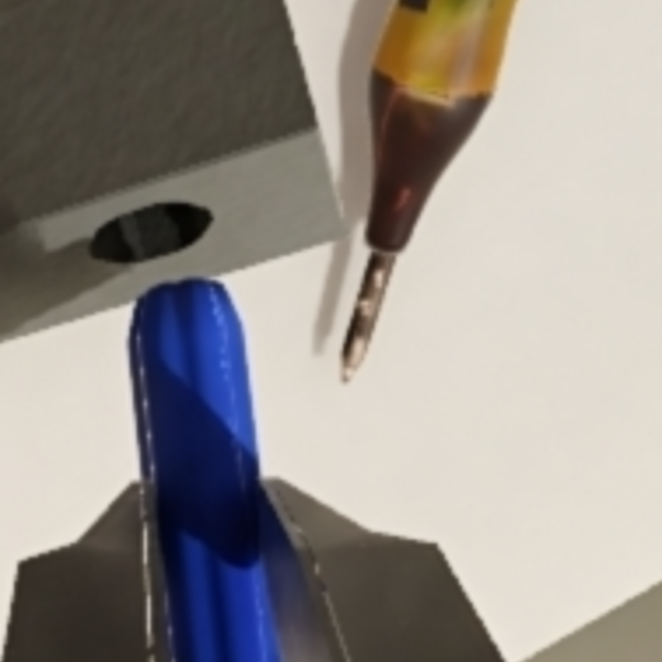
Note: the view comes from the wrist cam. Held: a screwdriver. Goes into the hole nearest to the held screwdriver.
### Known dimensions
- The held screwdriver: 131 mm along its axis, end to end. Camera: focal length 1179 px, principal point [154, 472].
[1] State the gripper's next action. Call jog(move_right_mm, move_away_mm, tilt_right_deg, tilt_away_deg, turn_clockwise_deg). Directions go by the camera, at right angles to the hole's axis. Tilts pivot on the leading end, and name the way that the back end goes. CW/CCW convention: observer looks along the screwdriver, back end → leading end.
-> jog(-2.1, 2.3, 7, -6, 0)
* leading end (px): [180, 286]
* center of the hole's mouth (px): [150, 234]
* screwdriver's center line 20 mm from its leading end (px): [198, 449]
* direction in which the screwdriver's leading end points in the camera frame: [-0.11, -0.99, 0.10]
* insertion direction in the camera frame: [-0.21, -0.95, 0.22]
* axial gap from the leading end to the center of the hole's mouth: 0.008 m
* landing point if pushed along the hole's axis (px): [165, 222]
